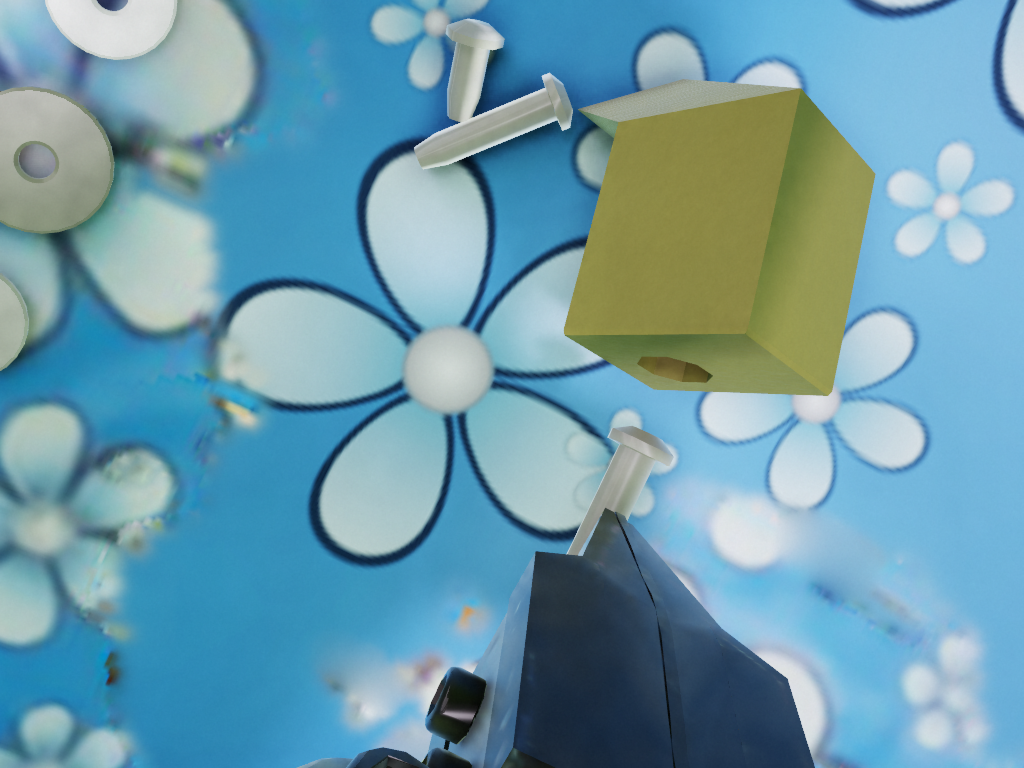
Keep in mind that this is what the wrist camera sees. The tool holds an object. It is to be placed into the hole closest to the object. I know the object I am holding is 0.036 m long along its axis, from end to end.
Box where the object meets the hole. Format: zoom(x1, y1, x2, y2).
zoom(570, 310, 780, 520)
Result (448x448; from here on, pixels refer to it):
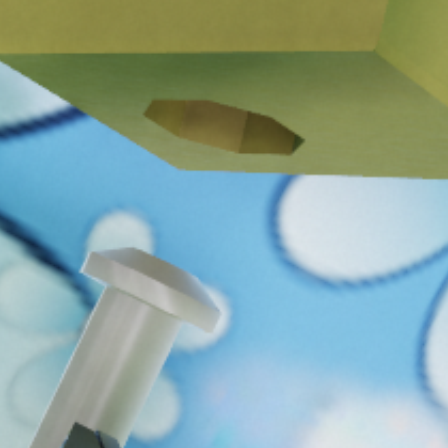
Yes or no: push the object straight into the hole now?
No. Swing the object's tail end 12.1° to the right and 10.1° nearer to the camera, pivoting on its leading end. Move the object 1.4 mm to the right and 3.4 mm nearer to the camera. Then push it straight in.
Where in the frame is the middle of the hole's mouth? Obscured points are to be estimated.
(223, 127)
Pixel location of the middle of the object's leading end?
(164, 262)
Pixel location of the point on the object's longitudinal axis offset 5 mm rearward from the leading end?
(124, 344)
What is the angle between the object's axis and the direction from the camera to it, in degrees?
87.7°
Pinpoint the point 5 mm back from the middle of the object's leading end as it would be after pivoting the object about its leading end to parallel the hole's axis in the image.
(143, 349)
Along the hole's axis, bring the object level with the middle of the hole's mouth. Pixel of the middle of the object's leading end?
(193, 138)
